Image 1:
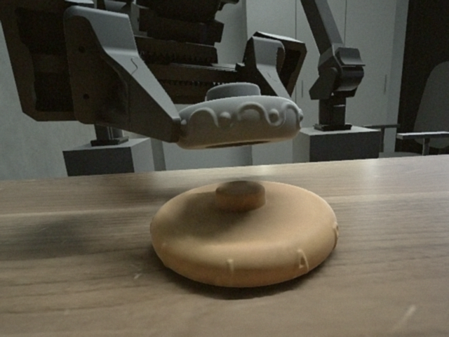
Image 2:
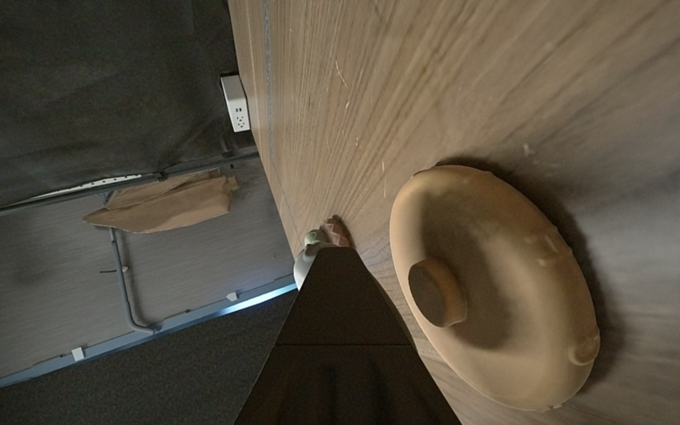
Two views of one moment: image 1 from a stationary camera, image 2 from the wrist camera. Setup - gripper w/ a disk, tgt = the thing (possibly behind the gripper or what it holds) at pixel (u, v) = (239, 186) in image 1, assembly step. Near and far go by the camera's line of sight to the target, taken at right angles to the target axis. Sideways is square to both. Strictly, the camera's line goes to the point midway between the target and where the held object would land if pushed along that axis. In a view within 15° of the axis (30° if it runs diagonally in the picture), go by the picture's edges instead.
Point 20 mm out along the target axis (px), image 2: [379, 315]
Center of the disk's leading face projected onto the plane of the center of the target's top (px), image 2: [420, 286]
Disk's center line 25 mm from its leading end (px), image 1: [232, 92]
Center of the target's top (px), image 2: [425, 296]
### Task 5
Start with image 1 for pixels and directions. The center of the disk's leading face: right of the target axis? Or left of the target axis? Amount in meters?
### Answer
0.0000 m
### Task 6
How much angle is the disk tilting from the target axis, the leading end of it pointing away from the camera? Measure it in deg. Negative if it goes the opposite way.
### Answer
-12
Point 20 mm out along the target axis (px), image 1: [237, 148]
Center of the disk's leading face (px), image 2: [369, 307]
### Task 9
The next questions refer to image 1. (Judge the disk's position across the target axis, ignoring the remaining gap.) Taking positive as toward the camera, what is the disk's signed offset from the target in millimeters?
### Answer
+4.1 mm
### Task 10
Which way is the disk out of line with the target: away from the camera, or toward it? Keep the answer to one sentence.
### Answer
It is out of line toward the camera.
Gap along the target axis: 0.0228 m
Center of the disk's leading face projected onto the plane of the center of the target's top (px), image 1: [239, 189]
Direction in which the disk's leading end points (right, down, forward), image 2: [0.82, -0.45, 0.35]
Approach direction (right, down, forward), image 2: [0.92, -0.28, 0.28]
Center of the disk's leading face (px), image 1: [237, 144]
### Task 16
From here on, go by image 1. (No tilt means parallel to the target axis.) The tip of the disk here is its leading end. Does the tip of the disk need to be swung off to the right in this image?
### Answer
No.
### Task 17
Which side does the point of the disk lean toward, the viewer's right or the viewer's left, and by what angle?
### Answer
The viewer's right, 2°
